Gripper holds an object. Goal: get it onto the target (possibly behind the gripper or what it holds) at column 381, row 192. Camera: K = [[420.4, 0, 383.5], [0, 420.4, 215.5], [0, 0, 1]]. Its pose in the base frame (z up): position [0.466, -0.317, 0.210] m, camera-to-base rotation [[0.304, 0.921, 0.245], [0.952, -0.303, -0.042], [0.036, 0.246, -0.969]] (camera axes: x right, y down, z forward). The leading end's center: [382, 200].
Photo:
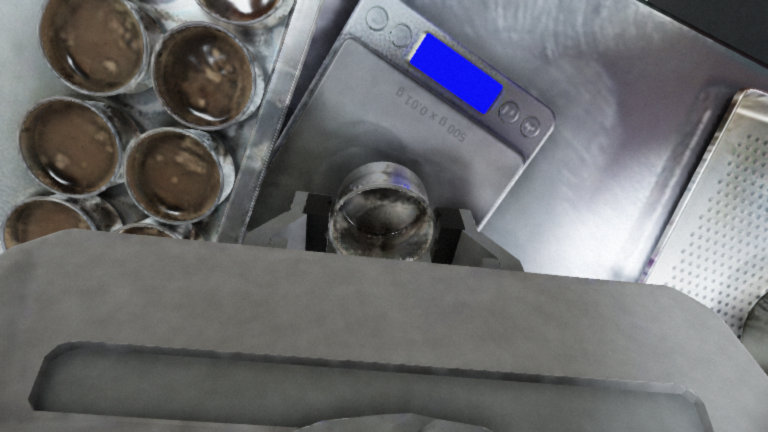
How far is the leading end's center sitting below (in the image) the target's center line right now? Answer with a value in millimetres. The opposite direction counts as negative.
0.8
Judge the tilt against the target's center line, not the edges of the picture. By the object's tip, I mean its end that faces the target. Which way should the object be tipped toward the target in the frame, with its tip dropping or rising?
dropping
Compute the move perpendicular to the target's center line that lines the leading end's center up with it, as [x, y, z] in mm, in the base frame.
[-0.7, 0.5, 0.0]
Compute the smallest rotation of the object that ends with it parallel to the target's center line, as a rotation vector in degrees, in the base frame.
[-7, -18, 0]
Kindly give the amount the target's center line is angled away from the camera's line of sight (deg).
11
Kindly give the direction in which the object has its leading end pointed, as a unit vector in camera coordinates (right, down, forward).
[-0.01, -0.56, 0.83]
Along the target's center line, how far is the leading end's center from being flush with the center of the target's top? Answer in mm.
Can't tell exactly when looking along the axis: roughly 0 to 20 mm. A side view would settle it.
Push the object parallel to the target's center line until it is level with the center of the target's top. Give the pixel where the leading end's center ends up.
[381, 193]
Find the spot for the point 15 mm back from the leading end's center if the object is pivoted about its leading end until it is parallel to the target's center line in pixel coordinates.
[383, 207]
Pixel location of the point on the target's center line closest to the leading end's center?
[382, 198]
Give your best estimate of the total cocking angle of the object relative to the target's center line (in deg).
20
